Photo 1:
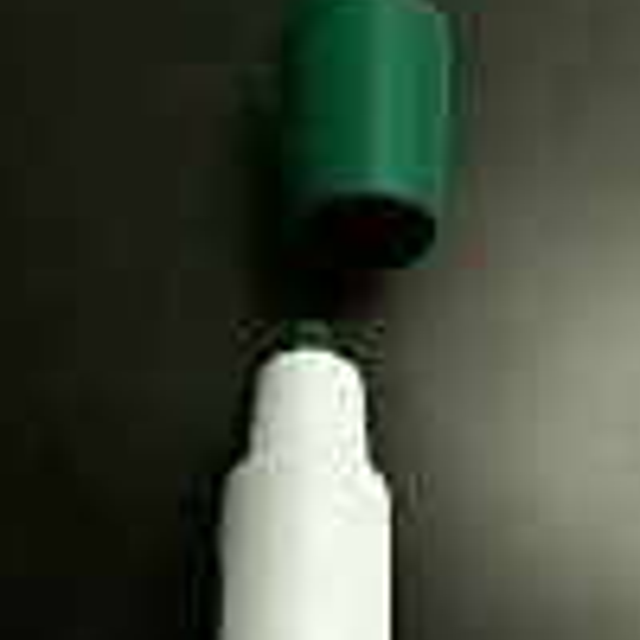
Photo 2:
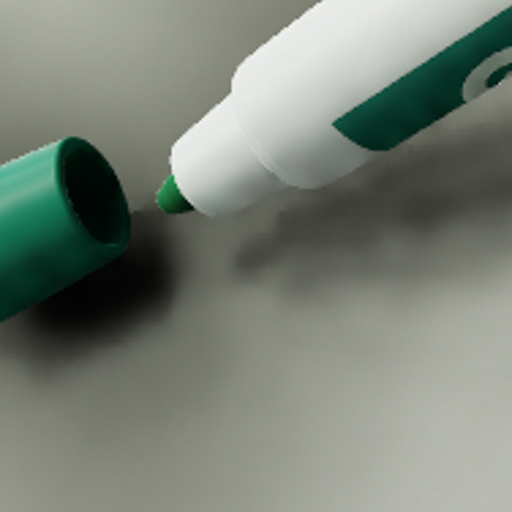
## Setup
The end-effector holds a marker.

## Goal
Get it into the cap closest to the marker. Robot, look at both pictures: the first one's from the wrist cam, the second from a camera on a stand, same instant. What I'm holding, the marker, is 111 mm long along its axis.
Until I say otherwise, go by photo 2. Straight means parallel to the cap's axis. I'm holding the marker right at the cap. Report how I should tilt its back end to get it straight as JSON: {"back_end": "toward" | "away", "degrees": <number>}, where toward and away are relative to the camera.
{"back_end": "away", "degrees": 11}
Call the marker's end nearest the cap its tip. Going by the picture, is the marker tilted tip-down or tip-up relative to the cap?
tip-down
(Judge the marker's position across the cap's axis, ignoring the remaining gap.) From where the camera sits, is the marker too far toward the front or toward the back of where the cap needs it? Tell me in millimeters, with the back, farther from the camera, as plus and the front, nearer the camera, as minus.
-3.0 mm
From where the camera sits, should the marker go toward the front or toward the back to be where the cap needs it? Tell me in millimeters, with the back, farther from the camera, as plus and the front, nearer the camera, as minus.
+3.0 mm
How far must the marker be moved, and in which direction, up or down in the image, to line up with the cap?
4.5 mm up
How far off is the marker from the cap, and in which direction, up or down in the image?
4.5 mm down
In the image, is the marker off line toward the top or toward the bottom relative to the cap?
Toward the bottom
